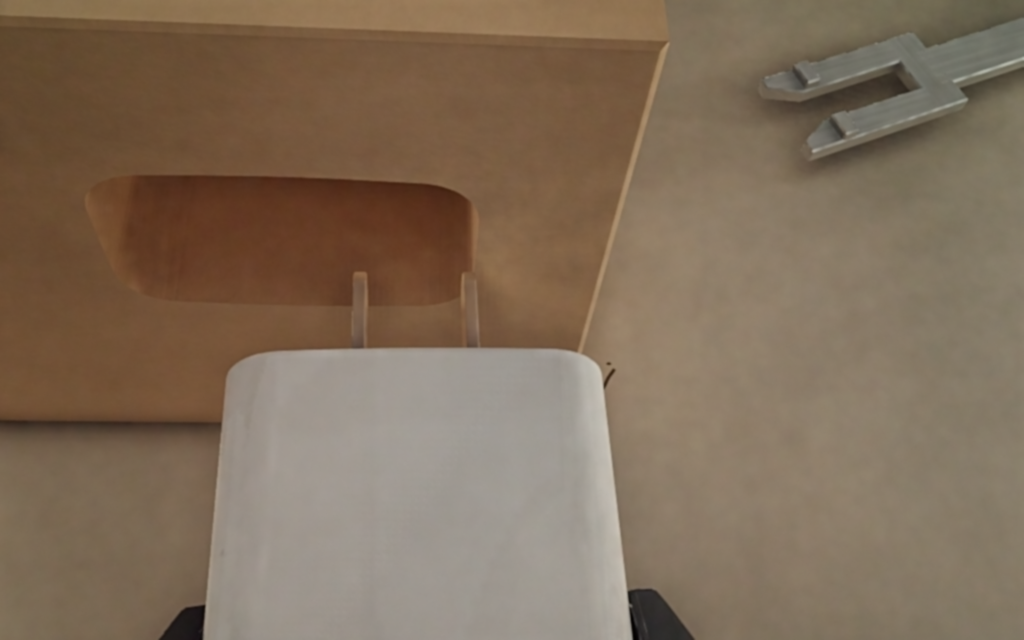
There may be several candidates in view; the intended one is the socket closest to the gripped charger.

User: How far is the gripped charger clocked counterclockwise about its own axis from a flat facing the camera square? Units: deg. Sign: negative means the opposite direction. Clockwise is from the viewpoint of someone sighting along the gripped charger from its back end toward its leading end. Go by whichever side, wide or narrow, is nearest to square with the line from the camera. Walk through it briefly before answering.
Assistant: Across its leading end, its midline runs from (354, 279) to (474, 279)
Square to the camera, that would run from (354, 279) to (474, 278)
So it's rolled about 1° clockwise
Answer: -1

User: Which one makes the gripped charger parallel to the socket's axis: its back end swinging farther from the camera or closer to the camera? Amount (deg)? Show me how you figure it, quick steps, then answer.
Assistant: If it were straight, the gripped charger would be seen about 58° from end-on
It's seen about 56° from end-on
Its back end leans 58 - 56 = 2° closer to the camera, so its leading end points farther from the camera
Answer: Farther, 2°

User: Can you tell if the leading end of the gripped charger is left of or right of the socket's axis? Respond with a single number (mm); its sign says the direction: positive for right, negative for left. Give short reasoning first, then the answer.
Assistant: Leading end at (414, 279), socket at (290, 247)
Gap along the axis ≈ 1.3 mm
Pushed straight in, it lands at (414, 269)
Its miss has a component of 124.9 px right
Scale that way ≈ 8.61 px/mm
Offset = 124.9 / 8.61 = 14.5 mm
Answer: 14.5

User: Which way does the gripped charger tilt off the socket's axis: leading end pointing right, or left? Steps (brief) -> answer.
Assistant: Leading end at (414, 279)
30 mm back along its center line: (418, 517)
If it were straight, that would be at (409, 520)
The difference has a component of 8.2 px right
At about 9.54 px/mm, that's 8.2 / 9.54 = 0.9 mm
Its back end leans asin(0.9 / 30) = 2° that way, so its leading end points left
Answer: Left

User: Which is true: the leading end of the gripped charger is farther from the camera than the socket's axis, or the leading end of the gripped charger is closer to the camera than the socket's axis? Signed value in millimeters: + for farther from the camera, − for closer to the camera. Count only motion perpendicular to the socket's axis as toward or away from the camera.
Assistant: 3.2

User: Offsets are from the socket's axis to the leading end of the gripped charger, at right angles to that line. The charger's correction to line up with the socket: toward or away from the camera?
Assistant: Toward
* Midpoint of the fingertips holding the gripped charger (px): (419, 604)
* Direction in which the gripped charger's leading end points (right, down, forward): [-0.06, -0.85, 0.52]
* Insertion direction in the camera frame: [-0.03, -0.87, 0.50]
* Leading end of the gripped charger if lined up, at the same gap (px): (290, 256)
